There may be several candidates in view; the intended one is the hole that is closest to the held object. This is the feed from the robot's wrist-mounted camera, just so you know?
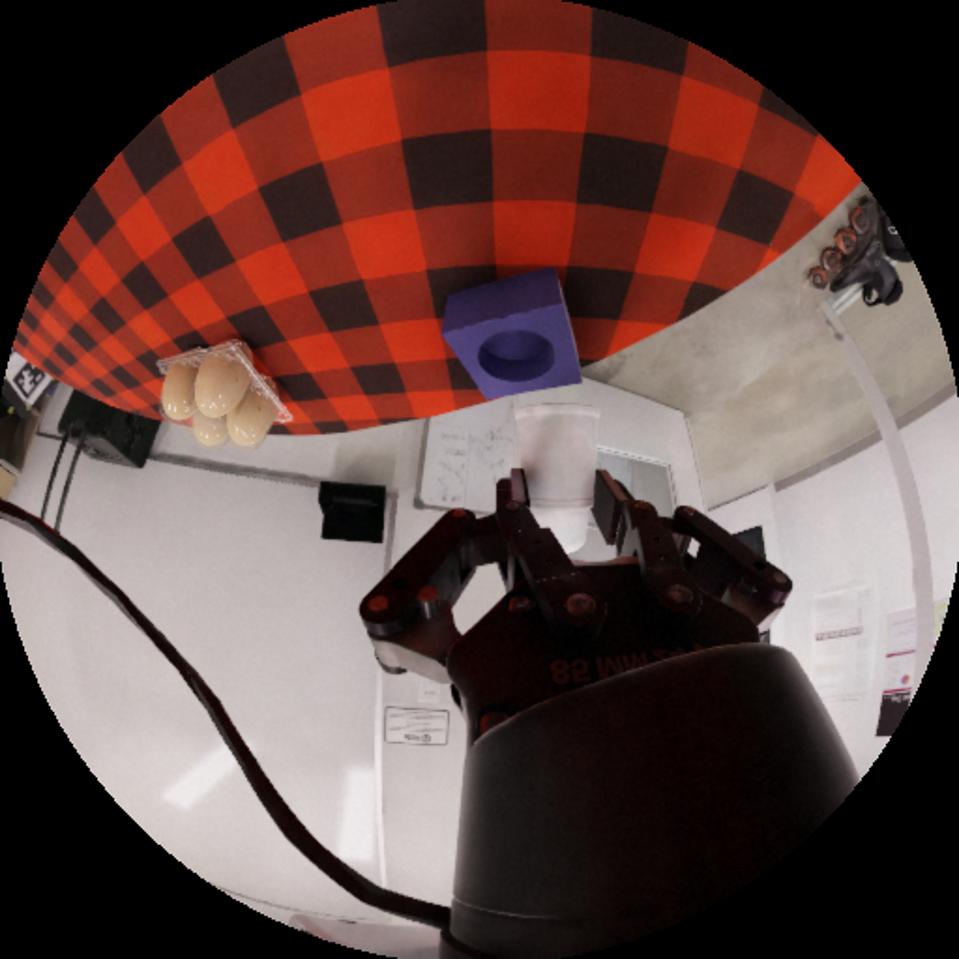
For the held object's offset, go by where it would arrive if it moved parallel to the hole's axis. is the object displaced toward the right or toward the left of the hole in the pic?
toward the right

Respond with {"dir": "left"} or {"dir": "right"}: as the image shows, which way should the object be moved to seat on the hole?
{"dir": "left"}

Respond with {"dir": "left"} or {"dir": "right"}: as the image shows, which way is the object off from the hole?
{"dir": "right"}

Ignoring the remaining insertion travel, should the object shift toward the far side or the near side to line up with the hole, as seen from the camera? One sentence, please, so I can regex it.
It should shift toward the far side.

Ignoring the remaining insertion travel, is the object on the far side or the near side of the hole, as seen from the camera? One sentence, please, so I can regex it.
It is on the near side.

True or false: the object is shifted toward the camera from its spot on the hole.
True

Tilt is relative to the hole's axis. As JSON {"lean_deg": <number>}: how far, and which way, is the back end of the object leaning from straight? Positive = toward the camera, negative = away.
{"lean_deg": -25}

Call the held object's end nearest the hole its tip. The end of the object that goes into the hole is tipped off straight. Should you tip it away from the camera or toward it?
away

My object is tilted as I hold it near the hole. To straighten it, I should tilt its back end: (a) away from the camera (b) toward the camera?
b
